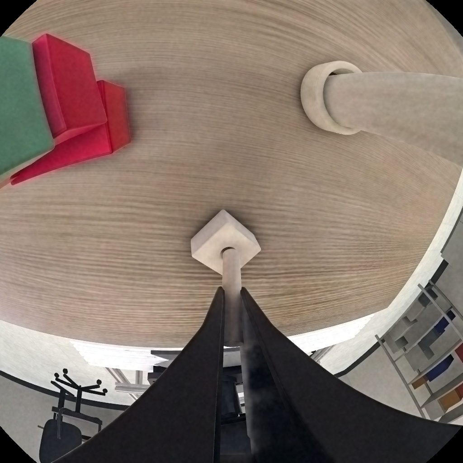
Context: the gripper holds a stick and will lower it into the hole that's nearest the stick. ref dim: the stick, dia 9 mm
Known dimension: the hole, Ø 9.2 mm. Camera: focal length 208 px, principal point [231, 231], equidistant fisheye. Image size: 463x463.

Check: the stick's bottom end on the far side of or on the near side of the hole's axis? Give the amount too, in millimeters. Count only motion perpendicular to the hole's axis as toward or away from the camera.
near side, 4 mm
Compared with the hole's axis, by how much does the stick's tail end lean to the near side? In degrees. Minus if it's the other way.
-8
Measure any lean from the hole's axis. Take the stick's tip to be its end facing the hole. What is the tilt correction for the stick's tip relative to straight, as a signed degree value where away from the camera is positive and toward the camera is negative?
+8°
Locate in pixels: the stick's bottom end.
[231, 254]
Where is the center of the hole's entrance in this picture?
[228, 254]
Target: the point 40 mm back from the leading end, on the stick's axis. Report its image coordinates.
[232, 325]
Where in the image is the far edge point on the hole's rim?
[230, 260]
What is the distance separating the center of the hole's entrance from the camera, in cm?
11.8 cm
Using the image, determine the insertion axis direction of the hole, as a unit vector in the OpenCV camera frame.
[-0.20, -0.53, 0.83]
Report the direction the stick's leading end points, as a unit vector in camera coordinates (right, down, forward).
[-0.01, -0.68, 0.73]
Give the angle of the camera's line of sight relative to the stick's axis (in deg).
49°
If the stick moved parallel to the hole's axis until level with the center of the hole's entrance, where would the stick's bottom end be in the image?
[229, 247]
